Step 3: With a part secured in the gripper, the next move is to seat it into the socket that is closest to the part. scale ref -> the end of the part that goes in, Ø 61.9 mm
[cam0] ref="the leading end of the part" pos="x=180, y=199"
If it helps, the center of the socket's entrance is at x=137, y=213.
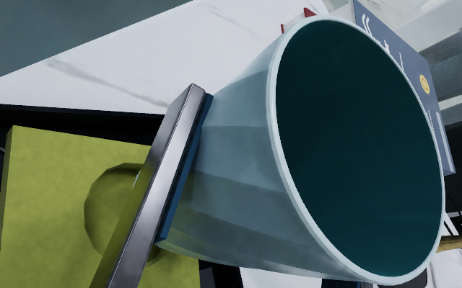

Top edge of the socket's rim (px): x=121, y=163
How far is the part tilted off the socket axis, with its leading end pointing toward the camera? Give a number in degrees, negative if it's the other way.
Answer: -6.9
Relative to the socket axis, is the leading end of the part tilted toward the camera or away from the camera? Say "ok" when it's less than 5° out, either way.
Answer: Away
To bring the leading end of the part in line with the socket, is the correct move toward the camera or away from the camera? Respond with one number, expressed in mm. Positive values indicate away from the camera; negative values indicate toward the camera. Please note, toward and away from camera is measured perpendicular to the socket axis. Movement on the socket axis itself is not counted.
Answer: -13
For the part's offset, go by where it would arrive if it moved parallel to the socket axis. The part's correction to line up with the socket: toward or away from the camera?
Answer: Toward
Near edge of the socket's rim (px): x=85, y=231
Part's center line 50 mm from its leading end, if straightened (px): x=238, y=180
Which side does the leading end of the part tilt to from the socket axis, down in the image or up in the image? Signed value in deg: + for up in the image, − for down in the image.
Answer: +0.5
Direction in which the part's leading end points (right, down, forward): [-0.58, 0.27, 0.77]
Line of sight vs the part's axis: 28.7°
